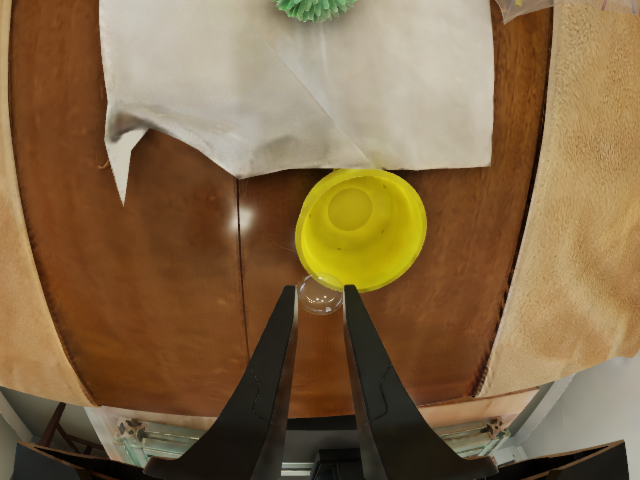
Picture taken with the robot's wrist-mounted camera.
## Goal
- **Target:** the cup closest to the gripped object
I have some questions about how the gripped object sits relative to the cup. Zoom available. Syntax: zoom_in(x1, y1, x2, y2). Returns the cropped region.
zoom_in(160, 50, 510, 400)
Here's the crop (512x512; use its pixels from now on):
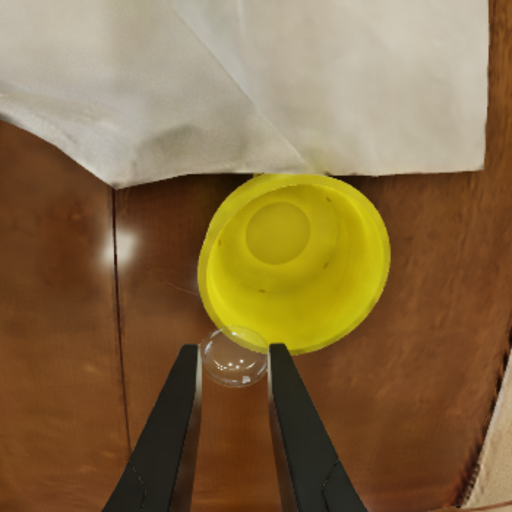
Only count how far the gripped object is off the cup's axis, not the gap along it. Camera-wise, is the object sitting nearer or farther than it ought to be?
farther
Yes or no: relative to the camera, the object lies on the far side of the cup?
Yes
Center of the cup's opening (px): [298, 273]
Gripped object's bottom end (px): [234, 351]
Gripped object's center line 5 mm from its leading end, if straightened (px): [236, 362]
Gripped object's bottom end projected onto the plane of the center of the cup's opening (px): [226, 313]
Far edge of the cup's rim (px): [319, 344]
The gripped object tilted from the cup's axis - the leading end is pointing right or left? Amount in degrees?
Right, 3°
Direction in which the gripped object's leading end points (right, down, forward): [-0.05, -0.43, 0.90]
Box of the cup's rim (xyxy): [207, 184, 383, 349]
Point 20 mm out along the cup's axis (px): [315, 305]
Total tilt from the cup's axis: 3°
